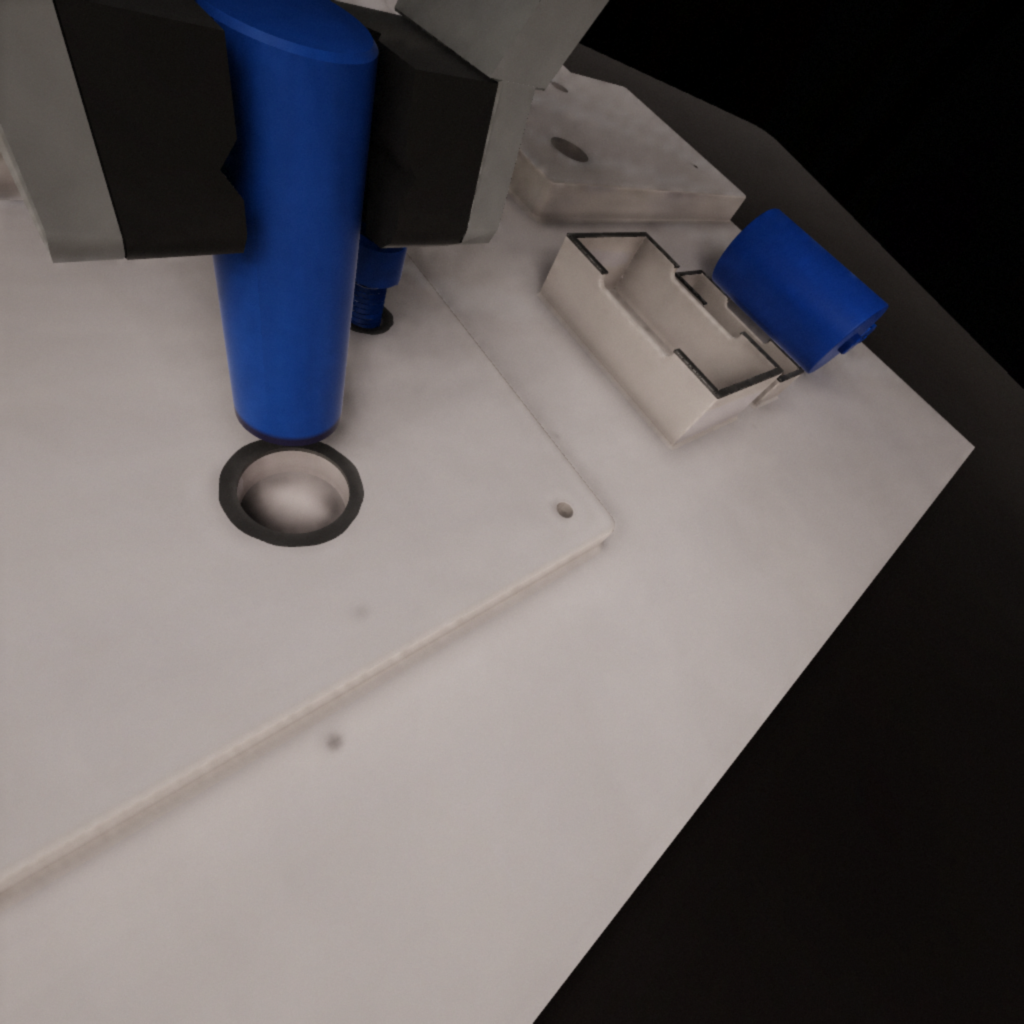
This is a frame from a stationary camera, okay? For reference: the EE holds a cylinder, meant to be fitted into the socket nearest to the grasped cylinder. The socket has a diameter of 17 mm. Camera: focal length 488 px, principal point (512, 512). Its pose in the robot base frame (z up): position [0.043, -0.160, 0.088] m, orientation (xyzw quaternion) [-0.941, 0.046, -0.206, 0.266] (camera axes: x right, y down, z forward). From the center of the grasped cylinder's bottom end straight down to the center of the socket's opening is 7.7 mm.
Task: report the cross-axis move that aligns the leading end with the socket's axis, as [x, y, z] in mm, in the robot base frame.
[1.1, -10.0, 0.0]
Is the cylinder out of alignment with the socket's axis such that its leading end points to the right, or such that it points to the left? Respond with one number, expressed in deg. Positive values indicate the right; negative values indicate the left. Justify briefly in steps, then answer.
Leading end at (290, 410)
30 mm back along its center line: (286, 229)
If it were straight, that would be at (293, 232)
The difference has a component of 6.3 px to the left
At about 9.82 px/mm, that's 6.3 / 9.82 = 0.6 mm
Its back end leans asin(0.6 / 30) = 1° that way, so its leading end points to the right
Answer: 1
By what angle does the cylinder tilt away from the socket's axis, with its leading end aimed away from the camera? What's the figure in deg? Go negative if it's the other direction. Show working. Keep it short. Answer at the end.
If it were straight, the cylinder would be seen about 42° from end-on
It's seen about 43° from end-on
Its back end leans 43 - 42 = 1° further from the camera, so its leading end points nearer to the camera
Answer: -1
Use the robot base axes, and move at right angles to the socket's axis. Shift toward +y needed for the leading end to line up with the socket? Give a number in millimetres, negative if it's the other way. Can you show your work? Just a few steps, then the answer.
Move to the right ≈ 1.2 mm, along [1.00, 0.00, 0.00]
Move further from the camera ≈ -10.0 mm, along [0.00, 1.00, 0.00]
y: 1.2 × 0.0 + -10.0 × 1.0 = -10.0 mm
Answer: -10.0
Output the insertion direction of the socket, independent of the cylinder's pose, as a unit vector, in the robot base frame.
[0.00, 0.00, -1.00]
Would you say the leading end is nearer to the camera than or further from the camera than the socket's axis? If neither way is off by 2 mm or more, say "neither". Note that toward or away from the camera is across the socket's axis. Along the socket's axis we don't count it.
Further
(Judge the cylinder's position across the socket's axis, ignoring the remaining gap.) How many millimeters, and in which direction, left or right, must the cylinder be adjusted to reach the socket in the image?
1.2 mm, right
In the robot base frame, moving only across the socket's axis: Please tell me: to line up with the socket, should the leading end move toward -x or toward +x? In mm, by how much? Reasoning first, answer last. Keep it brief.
Move to the right ≈ 1.2 mm, along [1.00, 0.00, 0.00]
Move further from the camera ≈ -10.0 mm, along [0.00, 1.00, 0.00]
x: 1.2 × 1.0 + -10.0 × 0.0 = 1.2 mm
Answer: 1.2 mm +x
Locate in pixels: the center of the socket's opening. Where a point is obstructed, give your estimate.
(295, 488)
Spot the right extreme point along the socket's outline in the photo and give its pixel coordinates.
(350, 490)
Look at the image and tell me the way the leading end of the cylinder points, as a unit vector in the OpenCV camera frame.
[-0.34, 0.53, 0.78]
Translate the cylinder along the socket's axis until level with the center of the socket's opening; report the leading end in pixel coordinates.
(289, 440)
